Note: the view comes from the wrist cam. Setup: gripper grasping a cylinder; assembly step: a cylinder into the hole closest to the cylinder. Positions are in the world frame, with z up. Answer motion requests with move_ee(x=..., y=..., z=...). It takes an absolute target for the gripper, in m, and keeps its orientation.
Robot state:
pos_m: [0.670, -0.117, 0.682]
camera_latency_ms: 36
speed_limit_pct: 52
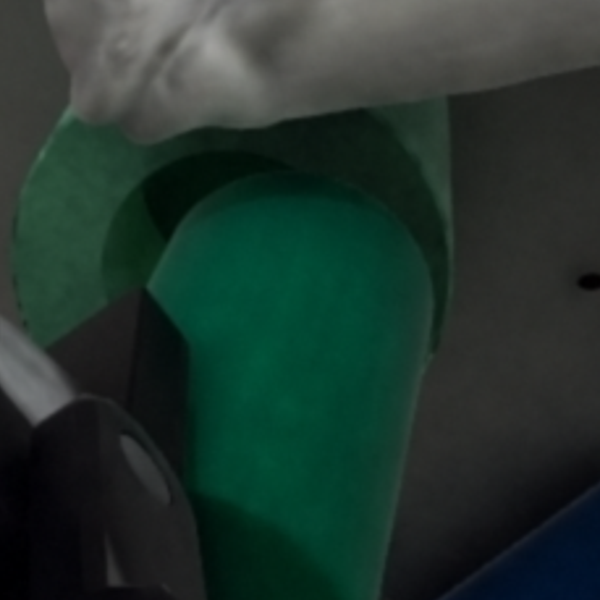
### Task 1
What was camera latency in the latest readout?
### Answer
36 ms
